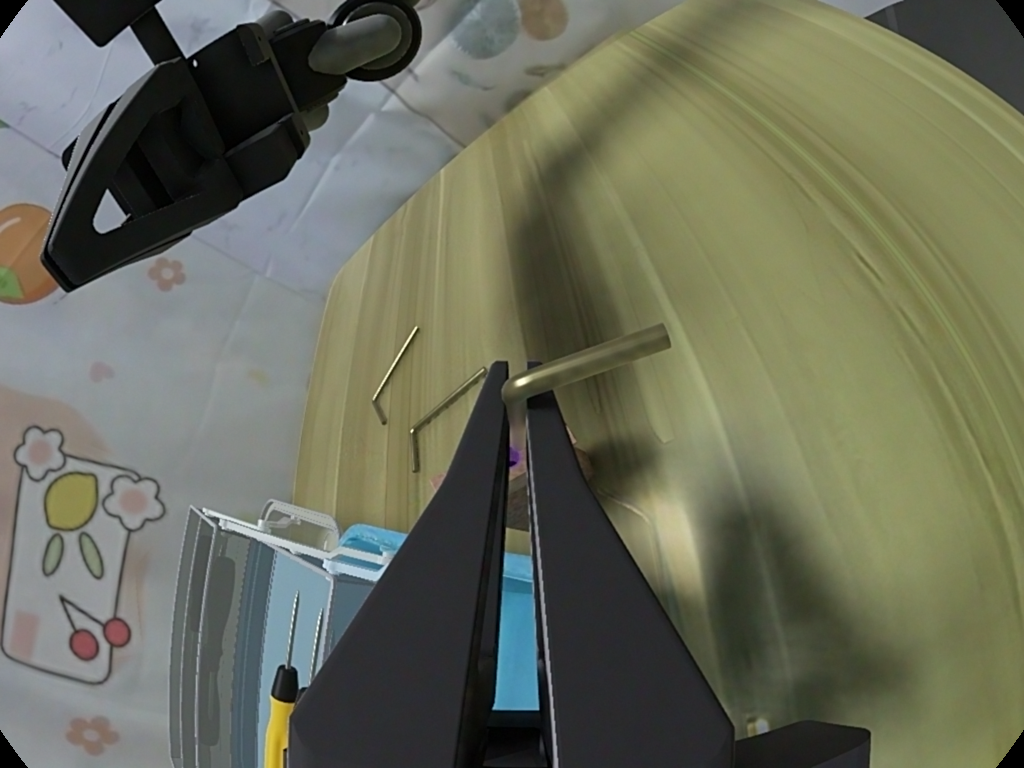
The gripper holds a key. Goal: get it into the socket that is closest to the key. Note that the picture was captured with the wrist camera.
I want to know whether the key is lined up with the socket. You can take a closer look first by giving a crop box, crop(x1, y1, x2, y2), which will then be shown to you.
crop(470, 400, 570, 500)
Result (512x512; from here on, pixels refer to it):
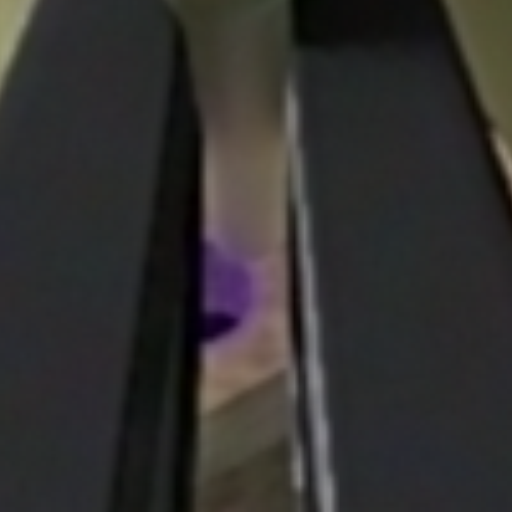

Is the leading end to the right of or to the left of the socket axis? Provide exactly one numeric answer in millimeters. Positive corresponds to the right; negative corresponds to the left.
4

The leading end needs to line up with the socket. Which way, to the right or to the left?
Left

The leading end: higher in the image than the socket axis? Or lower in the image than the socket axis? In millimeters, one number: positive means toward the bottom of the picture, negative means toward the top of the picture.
-3

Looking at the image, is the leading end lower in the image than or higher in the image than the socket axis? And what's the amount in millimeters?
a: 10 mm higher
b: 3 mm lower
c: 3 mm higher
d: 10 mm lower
c

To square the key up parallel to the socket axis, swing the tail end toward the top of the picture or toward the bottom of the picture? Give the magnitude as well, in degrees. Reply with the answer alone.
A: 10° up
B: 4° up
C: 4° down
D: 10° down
B

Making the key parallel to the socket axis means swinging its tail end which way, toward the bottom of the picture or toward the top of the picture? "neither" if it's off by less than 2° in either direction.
Up

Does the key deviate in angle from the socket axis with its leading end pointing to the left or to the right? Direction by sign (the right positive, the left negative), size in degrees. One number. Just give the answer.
-1
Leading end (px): (251, 228)
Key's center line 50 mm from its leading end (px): (246, 67)
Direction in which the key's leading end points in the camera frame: [0.02, 0.28, 0.96]

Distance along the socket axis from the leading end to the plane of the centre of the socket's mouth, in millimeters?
Unclear from nearly end-on: about 0 to 13 mm. A side view would settle it.
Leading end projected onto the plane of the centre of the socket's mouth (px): (251, 240)
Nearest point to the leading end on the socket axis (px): (194, 281)
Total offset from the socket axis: 5 mm
